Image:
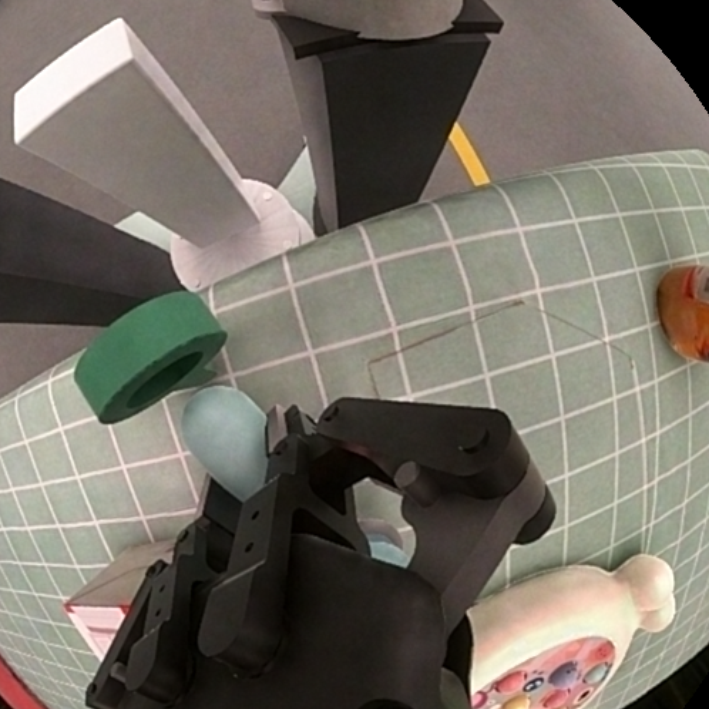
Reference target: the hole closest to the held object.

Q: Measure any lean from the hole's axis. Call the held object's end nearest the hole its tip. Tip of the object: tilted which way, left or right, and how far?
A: 5.2° to the left
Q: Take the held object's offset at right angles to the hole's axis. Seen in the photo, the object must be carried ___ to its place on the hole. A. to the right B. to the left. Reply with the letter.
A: B
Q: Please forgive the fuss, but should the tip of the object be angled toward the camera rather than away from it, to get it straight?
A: Yes
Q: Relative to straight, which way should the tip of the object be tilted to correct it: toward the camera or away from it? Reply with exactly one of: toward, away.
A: toward
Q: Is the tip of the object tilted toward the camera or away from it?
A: away
